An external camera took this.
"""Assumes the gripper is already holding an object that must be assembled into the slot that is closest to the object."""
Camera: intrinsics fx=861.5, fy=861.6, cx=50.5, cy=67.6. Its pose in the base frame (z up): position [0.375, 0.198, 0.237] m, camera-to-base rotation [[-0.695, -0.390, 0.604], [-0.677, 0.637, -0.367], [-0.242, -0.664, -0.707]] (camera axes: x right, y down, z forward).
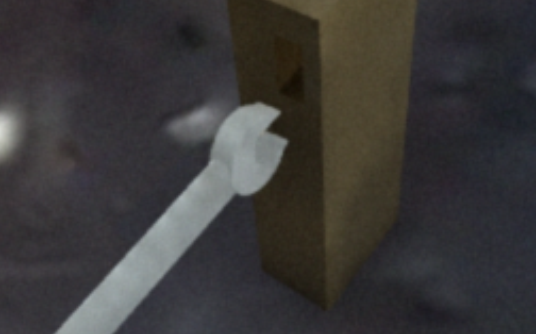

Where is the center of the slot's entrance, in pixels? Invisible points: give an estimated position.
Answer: (289, 70)
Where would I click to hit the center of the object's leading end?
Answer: (273, 121)
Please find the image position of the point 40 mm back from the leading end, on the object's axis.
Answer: (128, 283)
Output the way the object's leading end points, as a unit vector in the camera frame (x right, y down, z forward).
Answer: [0.68, -0.63, 0.37]
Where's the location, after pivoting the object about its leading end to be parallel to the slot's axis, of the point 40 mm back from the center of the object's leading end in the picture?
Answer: (129, 284)
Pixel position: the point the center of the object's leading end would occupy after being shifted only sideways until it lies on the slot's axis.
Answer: (265, 96)
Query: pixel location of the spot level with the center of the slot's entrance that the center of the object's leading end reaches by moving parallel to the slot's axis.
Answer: (296, 95)
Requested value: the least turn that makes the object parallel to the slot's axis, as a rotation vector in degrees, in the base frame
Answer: [0, 0, 0]
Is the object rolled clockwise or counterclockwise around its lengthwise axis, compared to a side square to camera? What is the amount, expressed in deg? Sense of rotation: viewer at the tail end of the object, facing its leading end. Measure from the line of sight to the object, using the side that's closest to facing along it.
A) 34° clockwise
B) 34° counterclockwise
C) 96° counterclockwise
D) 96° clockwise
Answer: B
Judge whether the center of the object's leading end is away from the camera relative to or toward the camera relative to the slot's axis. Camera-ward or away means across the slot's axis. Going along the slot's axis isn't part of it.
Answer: Away
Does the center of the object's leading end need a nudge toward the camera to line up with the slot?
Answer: Yes
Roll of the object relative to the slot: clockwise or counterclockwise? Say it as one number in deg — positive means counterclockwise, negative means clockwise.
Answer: 8
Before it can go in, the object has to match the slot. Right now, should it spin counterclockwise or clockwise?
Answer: clockwise
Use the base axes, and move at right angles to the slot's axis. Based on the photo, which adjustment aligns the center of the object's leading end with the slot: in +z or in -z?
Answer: +z
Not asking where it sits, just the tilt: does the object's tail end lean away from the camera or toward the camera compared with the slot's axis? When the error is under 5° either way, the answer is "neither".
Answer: neither
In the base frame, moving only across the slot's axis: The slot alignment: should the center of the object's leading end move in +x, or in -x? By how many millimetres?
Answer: +x, 1 mm
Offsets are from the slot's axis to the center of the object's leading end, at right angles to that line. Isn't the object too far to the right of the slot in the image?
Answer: Yes
